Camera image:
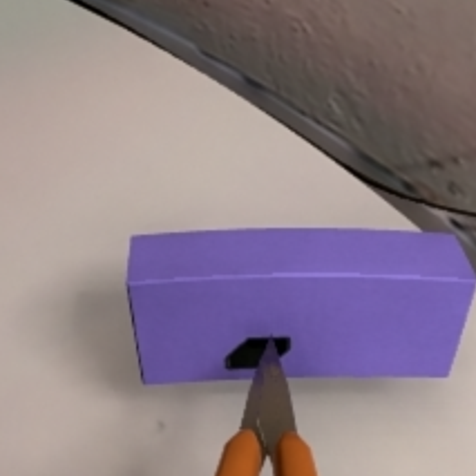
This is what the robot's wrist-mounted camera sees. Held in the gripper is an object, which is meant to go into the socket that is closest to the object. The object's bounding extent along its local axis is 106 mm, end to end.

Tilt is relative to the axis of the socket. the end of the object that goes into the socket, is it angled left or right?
right
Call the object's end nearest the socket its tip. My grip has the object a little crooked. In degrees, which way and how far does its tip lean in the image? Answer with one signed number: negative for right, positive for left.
-6°
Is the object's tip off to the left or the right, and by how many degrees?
The right, 6°
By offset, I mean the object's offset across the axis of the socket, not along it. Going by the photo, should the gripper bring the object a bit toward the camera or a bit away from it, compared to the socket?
A bit away from the camera, 5.6 mm.
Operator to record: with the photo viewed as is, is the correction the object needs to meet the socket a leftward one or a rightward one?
Leftward
